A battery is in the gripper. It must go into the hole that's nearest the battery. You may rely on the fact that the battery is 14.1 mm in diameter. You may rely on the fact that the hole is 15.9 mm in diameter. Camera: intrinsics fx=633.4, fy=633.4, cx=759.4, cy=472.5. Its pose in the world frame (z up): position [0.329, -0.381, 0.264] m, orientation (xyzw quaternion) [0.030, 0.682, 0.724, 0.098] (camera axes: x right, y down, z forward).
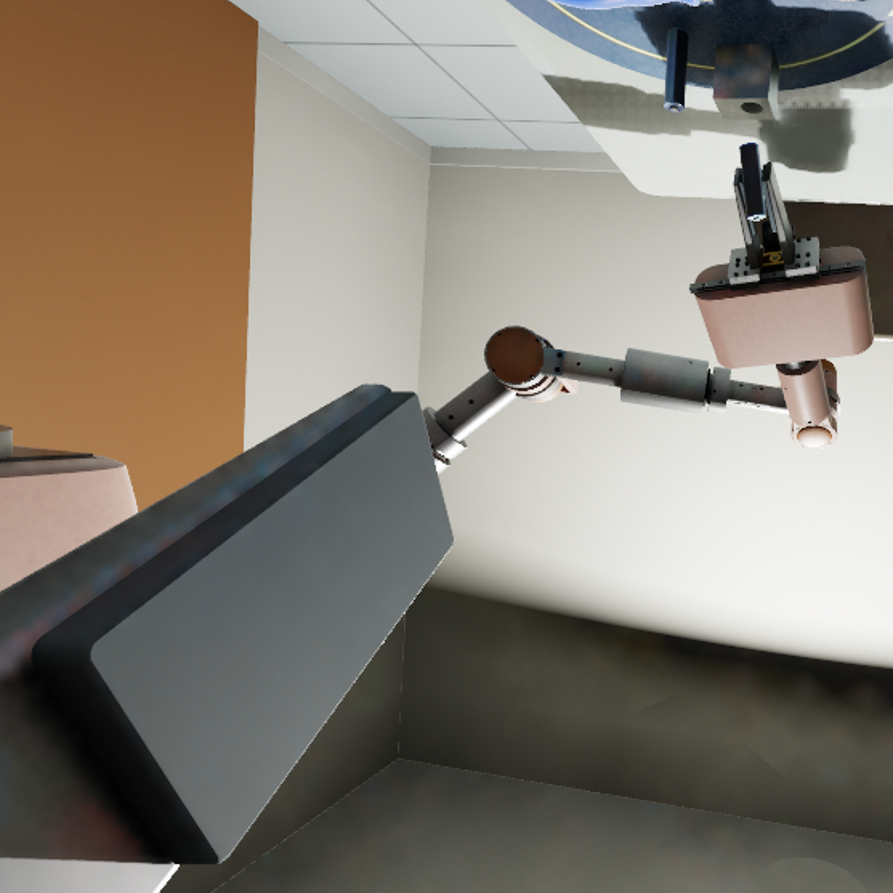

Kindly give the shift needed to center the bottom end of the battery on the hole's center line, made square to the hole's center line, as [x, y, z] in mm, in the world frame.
[0.5, 1.5, 0.0]

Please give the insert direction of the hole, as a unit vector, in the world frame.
[0.00, 0.00, -1.00]

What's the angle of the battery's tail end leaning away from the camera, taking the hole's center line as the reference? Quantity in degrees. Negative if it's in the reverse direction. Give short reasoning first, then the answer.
If it were straight, the battery would be seen about 67° from end-on
It's seen about 74° from end-on
Its tail end leans 74 - 67 = 7° farther from the camera, so its leading end points closer to the camera
Answer: 7

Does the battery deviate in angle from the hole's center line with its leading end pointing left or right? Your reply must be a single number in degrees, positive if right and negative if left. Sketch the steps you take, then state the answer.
Leading end at x=748, y=145
50 mm back along its center line: x=756, y=219
If it were straight, that would be at x=742, y=217
The difference has a component of 14.4 px right
At about 1.39 px/mm, that's 14.4 / 1.39 = 10.4 mm
Its tail end leans asin(10.4 / 50) = 12° that way, so its leading end points left
Answer: -12
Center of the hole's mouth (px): x=751, y=107
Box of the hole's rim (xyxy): [740, 102, 763, 113]
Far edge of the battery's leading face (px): x=748, y=148
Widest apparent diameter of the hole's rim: 22 px
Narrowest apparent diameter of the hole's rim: 11 px
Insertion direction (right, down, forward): [0.09, -0.99, -0.07]
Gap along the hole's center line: 26.5 mm
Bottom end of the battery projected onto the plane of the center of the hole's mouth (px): x=752, y=106
